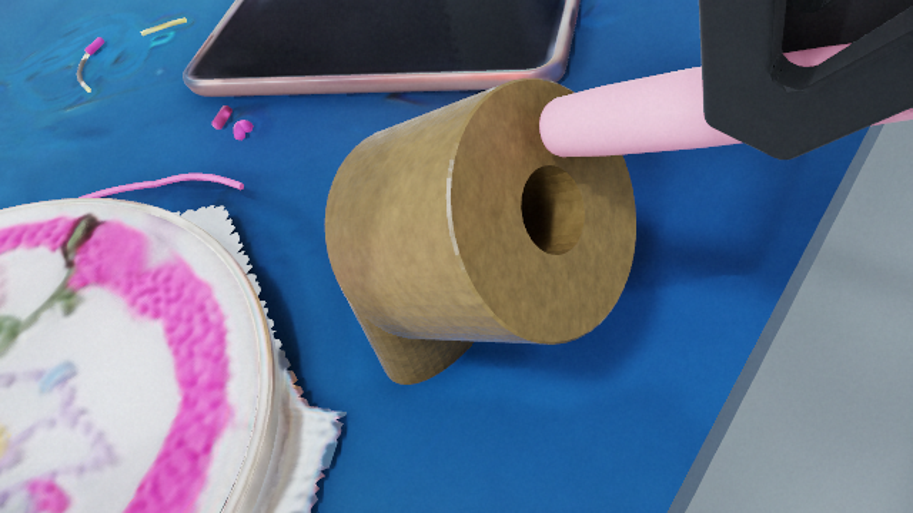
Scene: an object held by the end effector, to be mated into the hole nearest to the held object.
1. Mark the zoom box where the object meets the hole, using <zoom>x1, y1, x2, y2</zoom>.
<zoom>380, 0, 740, 360</zoom>
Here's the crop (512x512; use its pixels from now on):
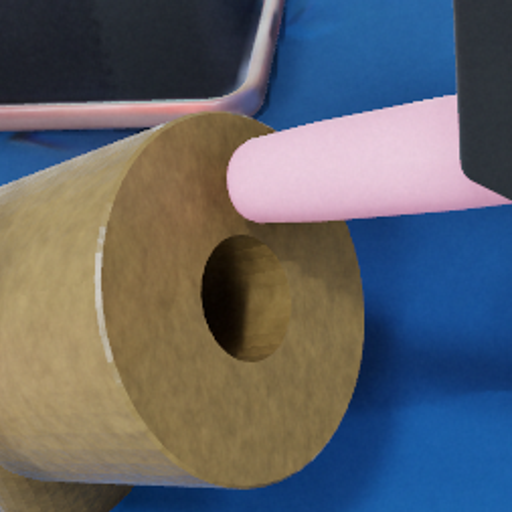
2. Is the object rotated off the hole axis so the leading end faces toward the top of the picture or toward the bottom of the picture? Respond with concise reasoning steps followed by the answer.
Leading end at (250, 182)
20 mm back along its center line: (376, 164)
If it were straight, that would be at (366, 149)
The difference has a component of 16.7 px toward the bottom of the picture
At about 7.96 px/mm, that's 16.7 / 7.96 = 2.1 mm
Its rear end leans asin(2.1 / 20) = 6° that way, so its leading end points toward the top of the picture
So: Up
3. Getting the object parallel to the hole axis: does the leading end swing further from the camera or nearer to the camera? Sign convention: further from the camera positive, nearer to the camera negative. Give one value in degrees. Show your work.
If it were straight, the object would be seen about 48° from end-on
It's seen about 53° from end-on
Its rear end leans 53 - 48 = 5° further from the camera, so its leading end points nearer to the camera
So: 5
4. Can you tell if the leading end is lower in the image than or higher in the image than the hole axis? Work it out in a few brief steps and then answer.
Leading end at (250, 182), hole at (247, 298)
Gap along the axis ≈ 3.7 mm
Pushed straight in, it lands at (231, 187)
Its miss has a component of 111.6 px toward the top of the picture
Scale that way ≈ 6.94 px/mm
Offset = 111.6 / 6.94 = 16.1 mm
So: Higher
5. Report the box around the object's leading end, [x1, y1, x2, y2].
[224, 140, 275, 223]
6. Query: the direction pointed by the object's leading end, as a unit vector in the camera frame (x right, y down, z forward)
[-0.70, -0.02, 0.71]
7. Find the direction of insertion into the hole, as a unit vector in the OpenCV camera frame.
[-0.62, 0.07, 0.78]
